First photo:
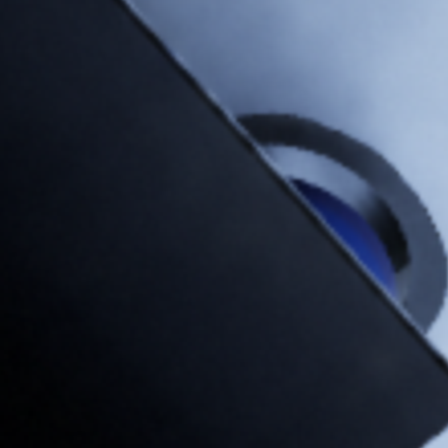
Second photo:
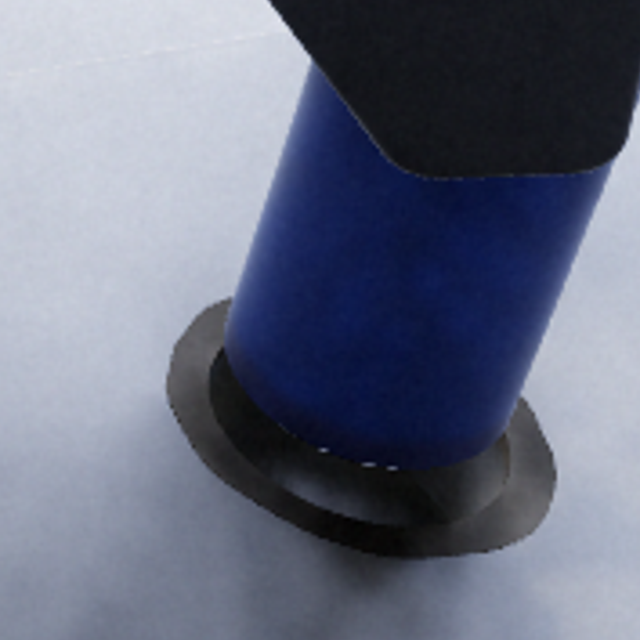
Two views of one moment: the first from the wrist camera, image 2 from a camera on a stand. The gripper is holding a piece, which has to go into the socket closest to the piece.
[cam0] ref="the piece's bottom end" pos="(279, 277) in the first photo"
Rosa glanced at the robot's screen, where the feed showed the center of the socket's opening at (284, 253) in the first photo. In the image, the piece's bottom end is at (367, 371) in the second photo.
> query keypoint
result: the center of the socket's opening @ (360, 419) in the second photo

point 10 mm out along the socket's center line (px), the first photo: (247, 341)
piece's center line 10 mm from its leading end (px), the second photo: (419, 229)
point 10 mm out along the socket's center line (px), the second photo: (417, 275)
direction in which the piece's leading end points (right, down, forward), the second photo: [-0.28, 0.71, 0.64]
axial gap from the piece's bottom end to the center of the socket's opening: 3.2 mm
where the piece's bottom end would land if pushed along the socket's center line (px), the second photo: (349, 416)
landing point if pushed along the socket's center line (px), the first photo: (290, 249)
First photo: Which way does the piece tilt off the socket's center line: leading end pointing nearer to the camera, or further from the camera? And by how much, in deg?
3 degrees further
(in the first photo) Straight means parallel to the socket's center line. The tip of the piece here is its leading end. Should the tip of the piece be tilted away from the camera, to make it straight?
No
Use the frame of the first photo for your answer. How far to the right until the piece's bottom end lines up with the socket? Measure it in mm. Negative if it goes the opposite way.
-0.3
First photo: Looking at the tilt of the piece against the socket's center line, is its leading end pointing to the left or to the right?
right
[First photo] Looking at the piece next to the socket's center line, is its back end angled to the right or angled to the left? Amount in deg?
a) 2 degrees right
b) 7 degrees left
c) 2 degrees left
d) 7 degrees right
c
